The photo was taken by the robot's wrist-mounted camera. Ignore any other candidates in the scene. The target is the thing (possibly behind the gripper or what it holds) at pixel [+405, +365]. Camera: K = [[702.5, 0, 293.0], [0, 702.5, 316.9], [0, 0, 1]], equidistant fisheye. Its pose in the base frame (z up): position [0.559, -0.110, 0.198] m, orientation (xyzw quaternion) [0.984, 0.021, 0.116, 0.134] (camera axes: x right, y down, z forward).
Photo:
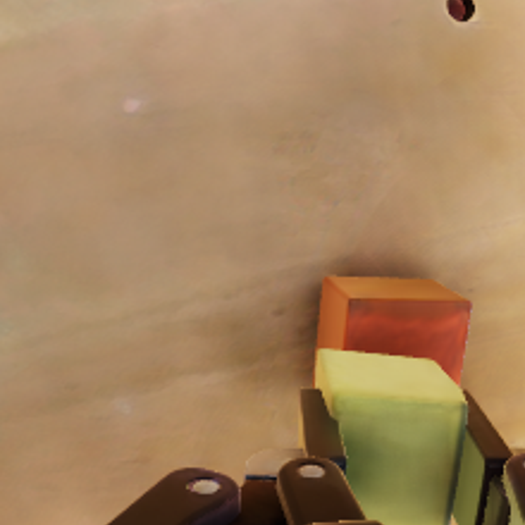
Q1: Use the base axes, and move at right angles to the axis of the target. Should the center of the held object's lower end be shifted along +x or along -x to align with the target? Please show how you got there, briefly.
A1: Move right ≈ 15.2 mm, along [1.00, 0.07, 0.00]
Move toward the bottom of the picture ≈ -6.1 mm, along [0.07, -1.00, 0.00]
x: 15.2 × 1.0 + -6.1 × 0.07 = 14.8 mm
Answer: +x
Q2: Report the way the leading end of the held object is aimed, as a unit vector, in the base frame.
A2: [0.26, 0.03, -0.96]
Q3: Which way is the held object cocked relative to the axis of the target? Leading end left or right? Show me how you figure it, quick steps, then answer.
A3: Leading end at (371,414)
20 mm back along its center line: (376,451)
If it were straight, that would be at (399,448)
The difference has a component of 22.1 px left
At about 4.19 px/mm, that's 22.1 / 4.19 = 5.3 mm
Its rear end leans asin(5.3 / 20) = 15° that way, so its leading end points right
Answer: right
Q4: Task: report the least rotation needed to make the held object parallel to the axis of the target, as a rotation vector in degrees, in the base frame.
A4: [-2, 15, 0]
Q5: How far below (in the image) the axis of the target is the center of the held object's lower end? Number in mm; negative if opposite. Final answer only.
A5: 6.1
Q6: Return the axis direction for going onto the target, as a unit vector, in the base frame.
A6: [0.00, 0.00, -1.00]
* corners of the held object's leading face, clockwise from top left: (317,347), (436,354), (420,475), (309,470)
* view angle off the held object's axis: 25 deg
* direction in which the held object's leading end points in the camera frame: [0.04, -0.29, 0.96]
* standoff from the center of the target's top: 16.3 mm
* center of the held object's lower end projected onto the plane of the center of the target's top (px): (352,390)
